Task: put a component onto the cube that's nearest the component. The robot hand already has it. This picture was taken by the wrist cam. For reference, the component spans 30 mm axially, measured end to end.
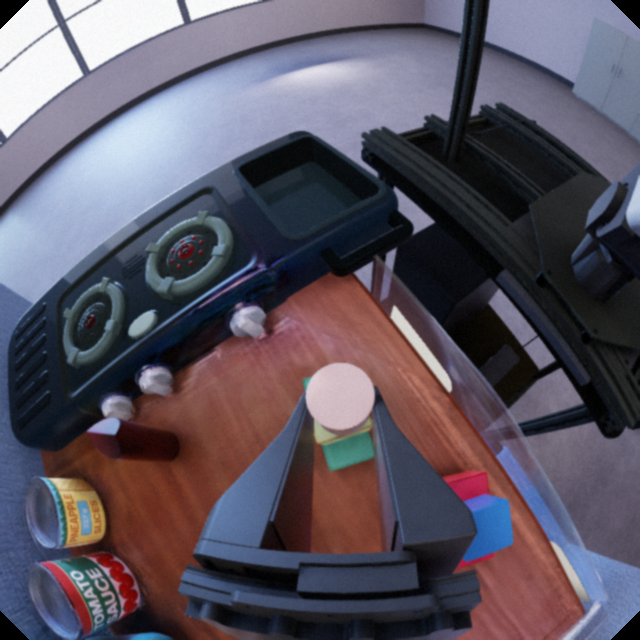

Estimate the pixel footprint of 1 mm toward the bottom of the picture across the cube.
1.9
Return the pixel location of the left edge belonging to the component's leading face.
(314, 408)
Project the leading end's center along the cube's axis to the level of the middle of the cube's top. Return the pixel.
(342, 409)
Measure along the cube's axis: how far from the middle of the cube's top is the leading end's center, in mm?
Hard to tell when looking along the axis: probably 0 to 15 mm. A side view would settle it.
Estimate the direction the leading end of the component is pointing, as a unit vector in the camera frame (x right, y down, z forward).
[0.11, 0.45, 0.89]
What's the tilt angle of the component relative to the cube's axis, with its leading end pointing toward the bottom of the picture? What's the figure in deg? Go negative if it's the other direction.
+1
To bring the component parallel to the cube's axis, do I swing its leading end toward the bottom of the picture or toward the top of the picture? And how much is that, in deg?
1° up
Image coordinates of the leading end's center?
(342, 407)
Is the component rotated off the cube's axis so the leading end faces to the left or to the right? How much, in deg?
0°
